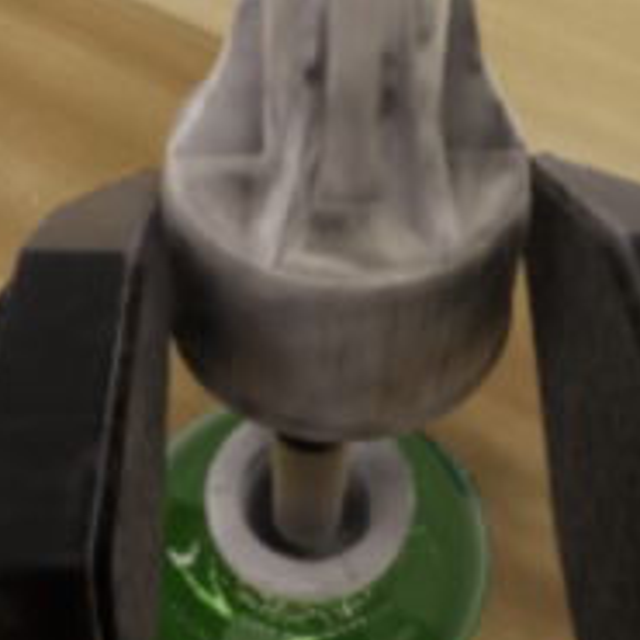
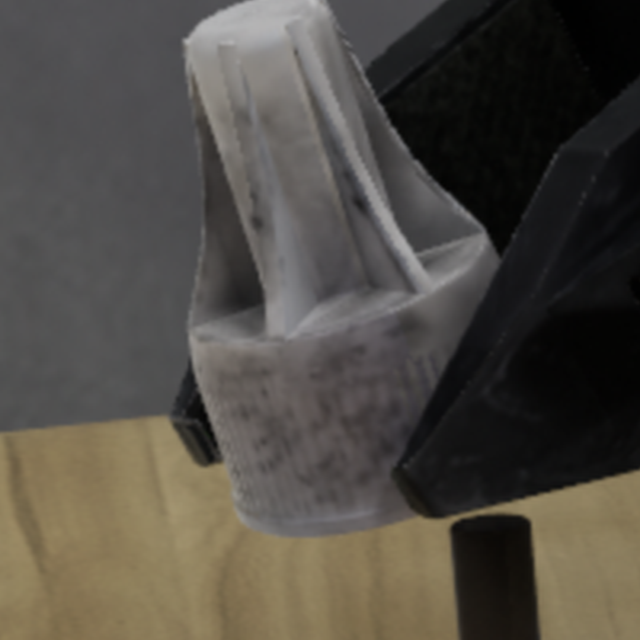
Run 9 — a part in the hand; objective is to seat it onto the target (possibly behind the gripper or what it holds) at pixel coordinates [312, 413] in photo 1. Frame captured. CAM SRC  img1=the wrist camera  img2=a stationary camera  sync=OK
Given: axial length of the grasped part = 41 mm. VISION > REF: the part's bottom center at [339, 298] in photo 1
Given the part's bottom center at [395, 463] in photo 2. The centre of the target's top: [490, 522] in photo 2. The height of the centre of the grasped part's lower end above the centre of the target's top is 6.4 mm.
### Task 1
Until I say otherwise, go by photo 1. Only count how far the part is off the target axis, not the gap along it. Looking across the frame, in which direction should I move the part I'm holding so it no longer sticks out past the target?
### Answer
To the left.
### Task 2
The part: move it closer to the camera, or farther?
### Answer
Closer
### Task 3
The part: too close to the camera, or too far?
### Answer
Too far
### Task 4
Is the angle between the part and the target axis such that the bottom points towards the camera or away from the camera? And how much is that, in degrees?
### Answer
Towards, 14 degrees
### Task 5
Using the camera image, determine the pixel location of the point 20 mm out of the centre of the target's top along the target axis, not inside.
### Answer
[317, 312]
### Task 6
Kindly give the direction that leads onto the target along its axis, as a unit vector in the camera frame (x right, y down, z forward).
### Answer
[0.06, 0.59, 0.80]
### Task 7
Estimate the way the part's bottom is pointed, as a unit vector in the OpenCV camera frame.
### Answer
[0.04, 0.77, 0.64]
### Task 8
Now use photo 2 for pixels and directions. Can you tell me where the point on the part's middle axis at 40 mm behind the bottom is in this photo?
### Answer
[254, 23]
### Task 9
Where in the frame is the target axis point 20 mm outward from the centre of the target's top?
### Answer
[469, 291]
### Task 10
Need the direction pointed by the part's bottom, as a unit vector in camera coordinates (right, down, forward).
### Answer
[0.32, 0.90, 0.30]
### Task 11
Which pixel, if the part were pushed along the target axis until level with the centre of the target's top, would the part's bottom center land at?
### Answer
[402, 537]
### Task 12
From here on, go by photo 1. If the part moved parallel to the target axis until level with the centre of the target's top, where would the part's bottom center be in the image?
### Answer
[336, 330]
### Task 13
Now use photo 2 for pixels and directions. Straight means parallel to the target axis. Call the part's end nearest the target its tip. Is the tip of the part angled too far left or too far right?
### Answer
Too far right
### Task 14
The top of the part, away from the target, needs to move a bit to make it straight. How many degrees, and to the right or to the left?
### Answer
12° to the right
